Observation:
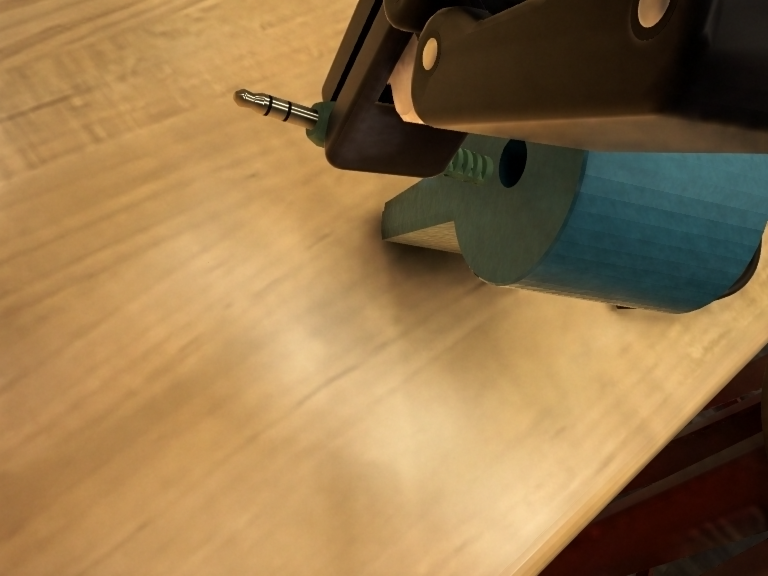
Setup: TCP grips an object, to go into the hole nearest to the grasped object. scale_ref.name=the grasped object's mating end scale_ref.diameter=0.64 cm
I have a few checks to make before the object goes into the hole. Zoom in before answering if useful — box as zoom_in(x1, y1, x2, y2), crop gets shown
zoom_in(440, 100, 570, 230)
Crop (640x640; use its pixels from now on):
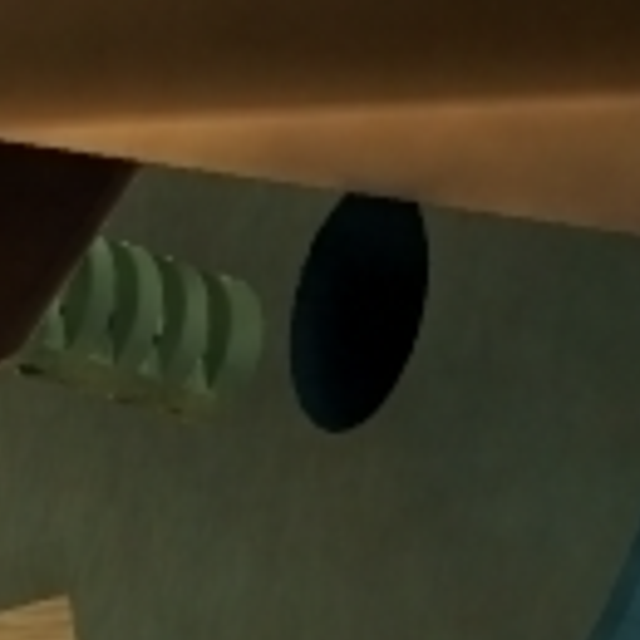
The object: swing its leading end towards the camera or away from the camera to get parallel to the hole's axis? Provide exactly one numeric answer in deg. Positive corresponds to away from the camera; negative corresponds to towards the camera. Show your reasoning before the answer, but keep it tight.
If it were straight, the object would be seen about 62° from end-on
It's seen about 56° from end-on
Its rear end leans 62 - 56 = 6° towards the camera, so its leading end points away from the camera
=> -6
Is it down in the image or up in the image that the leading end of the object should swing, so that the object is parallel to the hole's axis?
Up
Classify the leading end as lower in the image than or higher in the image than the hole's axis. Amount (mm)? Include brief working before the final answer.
Leading end at (219, 352), hole at (357, 304)
Gap along the axis ≈ 5.1 mm
Pushed straight in, it lands at (332, 377)
Its miss has a component of 75.7 px down in the image
Scale that way ≈ 26.26 px/mm
Offset = 75.7 / 26.26 = 2.9 mm
=> Lower, 2.9 mm
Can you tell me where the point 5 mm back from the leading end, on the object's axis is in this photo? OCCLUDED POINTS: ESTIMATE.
(113, 320)
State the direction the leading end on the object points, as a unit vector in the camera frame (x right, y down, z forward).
[0.85, 0.19, 0.50]
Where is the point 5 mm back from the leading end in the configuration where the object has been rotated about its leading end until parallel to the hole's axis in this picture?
(104, 328)
